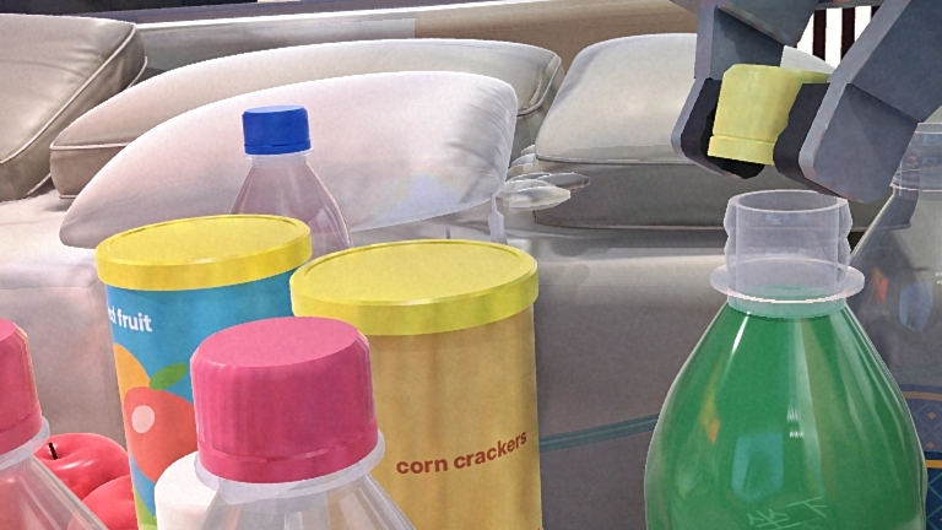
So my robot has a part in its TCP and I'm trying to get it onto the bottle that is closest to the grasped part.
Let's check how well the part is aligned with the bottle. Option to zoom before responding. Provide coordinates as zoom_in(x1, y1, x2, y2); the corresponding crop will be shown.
zoom_in(640, 70, 880, 310)
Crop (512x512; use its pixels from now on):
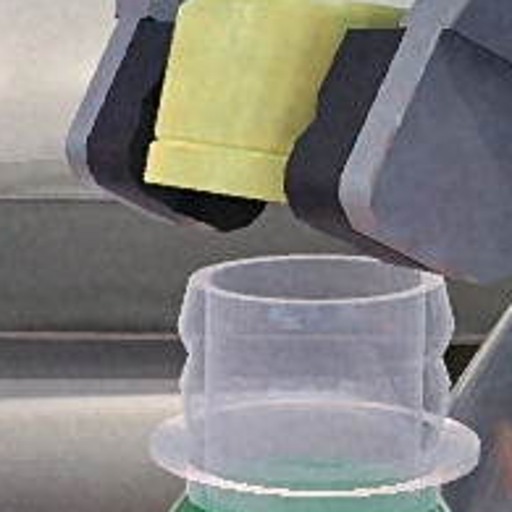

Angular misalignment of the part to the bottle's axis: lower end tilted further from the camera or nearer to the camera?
nearer

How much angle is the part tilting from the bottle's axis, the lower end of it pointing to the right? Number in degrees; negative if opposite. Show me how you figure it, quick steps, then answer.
Lower end at (302, 205)
10 mm back along its center line: (321, 104)
If it were straight, that would be at (303, 104)
The difference has a component of 17.4 px to the right
At about 10.61 px/mm, that's 17.4 / 10.61 = 1.6 mm
Its tail end leans asin(1.6 / 10) = 9° that way, so its lower end points to the left
Final answer: -9

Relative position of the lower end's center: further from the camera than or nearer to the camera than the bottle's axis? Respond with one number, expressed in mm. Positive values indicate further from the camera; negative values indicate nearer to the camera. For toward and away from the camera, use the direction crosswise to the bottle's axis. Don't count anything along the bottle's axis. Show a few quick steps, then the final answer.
Lower end at (302, 205), bottle at (315, 278)
Gap along the axis ≈ 9.0 mm
Pushed straight on, it lands at (301, 293)
Its miss has a component of 15.3 px nearer to the camera
Scale that way ≈ 2.0 px/mm
Offset = 15.3 / 2.0 = 7.6 mm
Final answer: -7.6

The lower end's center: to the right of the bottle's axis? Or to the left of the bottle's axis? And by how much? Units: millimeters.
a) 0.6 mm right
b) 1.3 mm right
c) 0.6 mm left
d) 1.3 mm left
d

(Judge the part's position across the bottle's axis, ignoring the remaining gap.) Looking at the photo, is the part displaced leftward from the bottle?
Yes
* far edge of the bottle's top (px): (315, 254)
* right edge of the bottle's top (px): (447, 278)
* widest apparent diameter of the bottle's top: 258 px
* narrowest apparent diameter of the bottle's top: 50 px
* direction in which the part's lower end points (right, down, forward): [-0.15, 0.98, 0.13]
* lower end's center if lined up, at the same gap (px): (316, 192)
